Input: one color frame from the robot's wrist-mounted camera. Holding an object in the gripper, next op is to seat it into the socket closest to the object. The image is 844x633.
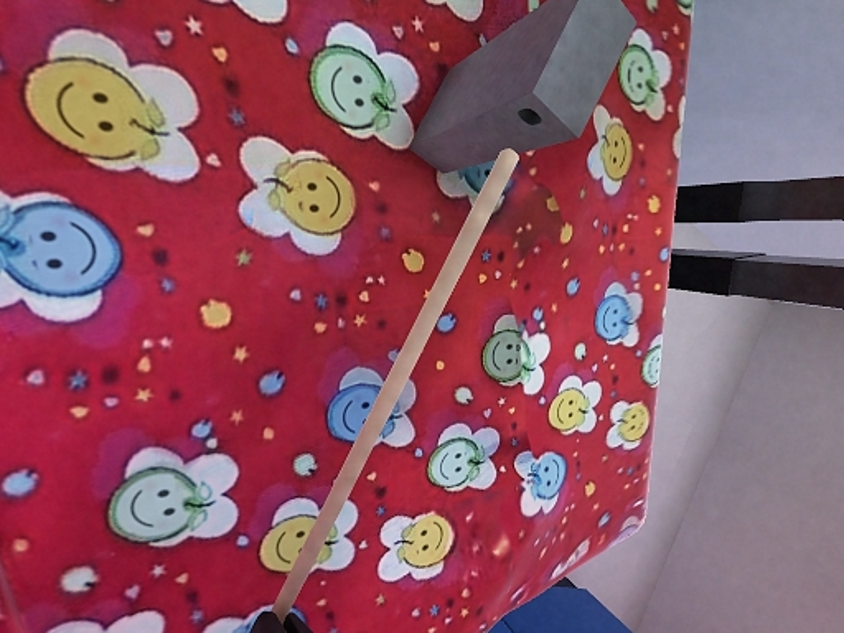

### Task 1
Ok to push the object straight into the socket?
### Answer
No. Shift the object 3 mm closer to the camera. Then push it straight in.
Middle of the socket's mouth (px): (529, 116)
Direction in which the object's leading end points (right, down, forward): [0.45, -0.89, 0.03]
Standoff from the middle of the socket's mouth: 9 mm
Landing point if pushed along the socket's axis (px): (526, 121)
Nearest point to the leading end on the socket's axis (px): (513, 149)
